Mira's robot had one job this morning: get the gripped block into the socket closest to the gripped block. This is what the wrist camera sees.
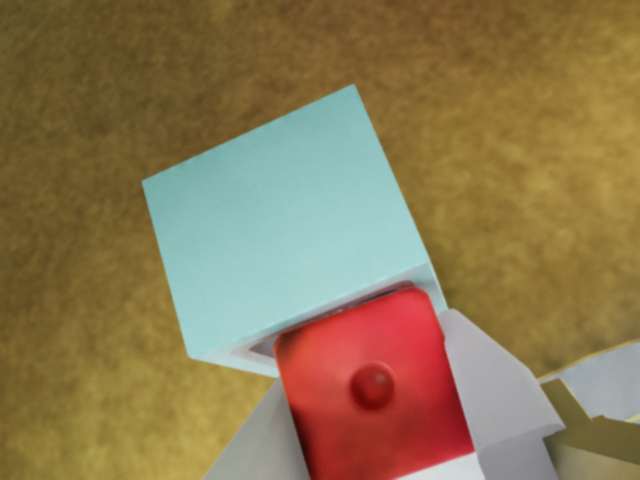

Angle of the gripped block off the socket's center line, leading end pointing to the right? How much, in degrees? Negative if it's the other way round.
1

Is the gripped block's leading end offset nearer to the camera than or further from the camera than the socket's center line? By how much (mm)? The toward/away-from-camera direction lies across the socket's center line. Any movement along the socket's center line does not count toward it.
nearer, 4.6 mm

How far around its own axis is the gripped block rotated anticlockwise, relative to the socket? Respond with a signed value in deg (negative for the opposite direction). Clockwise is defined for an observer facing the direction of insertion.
-5

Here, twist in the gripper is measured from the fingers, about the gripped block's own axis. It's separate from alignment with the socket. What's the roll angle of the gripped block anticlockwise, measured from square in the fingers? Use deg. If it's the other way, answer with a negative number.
-5

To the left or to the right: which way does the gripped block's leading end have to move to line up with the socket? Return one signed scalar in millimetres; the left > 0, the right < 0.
4.2

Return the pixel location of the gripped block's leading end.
(354, 322)

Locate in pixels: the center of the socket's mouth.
(337, 330)

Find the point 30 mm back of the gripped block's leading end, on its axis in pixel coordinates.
(400, 455)

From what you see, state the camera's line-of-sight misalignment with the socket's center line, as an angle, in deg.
78°

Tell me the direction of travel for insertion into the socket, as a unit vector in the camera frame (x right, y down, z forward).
[-0.32, -0.88, 0.35]

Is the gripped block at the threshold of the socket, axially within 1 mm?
yes

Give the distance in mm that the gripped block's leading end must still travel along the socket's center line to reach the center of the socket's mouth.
0.5 mm

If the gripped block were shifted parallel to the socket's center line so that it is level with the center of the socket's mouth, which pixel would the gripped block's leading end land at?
(353, 320)

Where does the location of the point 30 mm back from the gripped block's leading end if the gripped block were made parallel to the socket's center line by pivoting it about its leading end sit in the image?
(403, 454)

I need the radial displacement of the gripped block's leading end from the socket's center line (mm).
6.2 mm
